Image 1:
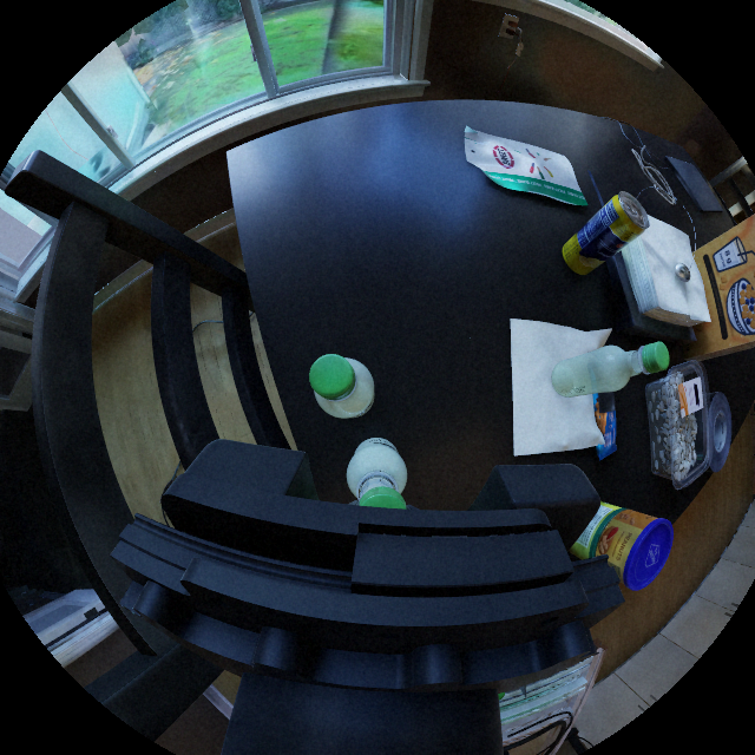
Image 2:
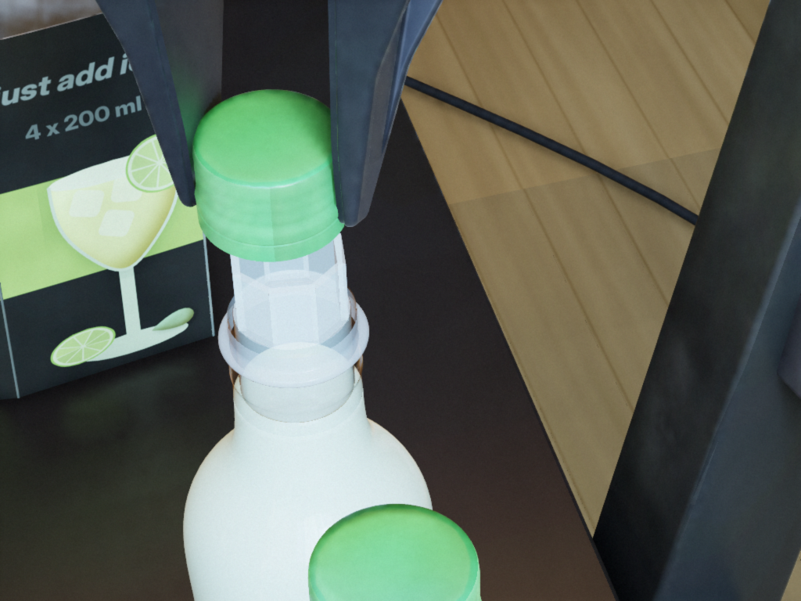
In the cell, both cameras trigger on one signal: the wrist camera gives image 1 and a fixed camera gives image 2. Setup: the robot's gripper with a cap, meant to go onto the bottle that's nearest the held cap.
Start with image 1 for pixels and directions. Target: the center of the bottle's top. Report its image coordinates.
[377, 499]

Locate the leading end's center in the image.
[382, 509]

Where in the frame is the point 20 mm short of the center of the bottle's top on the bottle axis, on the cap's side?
[378, 511]

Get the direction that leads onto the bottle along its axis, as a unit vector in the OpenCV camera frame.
[-0.01, 0.13, 0.99]

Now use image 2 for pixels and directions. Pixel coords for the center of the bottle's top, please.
[287, 254]

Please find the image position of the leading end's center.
[273, 209]

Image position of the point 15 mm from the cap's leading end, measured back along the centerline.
[268, 142]

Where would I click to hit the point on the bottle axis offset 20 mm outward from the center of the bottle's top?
[279, 162]

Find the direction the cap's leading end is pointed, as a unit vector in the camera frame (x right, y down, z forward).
[0.02, 0.70, 0.71]

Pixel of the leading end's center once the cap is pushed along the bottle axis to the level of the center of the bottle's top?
[276, 241]

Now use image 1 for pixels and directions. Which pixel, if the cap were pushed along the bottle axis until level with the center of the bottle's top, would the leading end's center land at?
[381, 505]

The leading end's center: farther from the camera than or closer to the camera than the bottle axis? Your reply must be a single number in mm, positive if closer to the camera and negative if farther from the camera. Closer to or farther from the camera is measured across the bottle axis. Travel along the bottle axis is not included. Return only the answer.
-3

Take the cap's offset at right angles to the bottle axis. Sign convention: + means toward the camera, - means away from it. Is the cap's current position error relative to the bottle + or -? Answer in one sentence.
The error is -.

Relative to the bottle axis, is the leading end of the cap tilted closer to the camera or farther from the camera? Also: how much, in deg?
farther, 2.8 deg

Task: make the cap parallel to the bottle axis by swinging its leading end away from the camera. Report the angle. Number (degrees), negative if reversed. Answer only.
-2.8

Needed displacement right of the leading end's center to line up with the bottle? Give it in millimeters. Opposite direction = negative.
-2

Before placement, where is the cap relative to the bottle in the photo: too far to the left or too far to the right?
It's too far to the right.

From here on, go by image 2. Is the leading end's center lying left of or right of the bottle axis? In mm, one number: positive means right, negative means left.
-2

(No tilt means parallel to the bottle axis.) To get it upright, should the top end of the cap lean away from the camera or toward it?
away

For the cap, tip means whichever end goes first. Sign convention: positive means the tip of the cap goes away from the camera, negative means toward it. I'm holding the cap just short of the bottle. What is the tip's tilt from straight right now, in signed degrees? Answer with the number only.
2.9
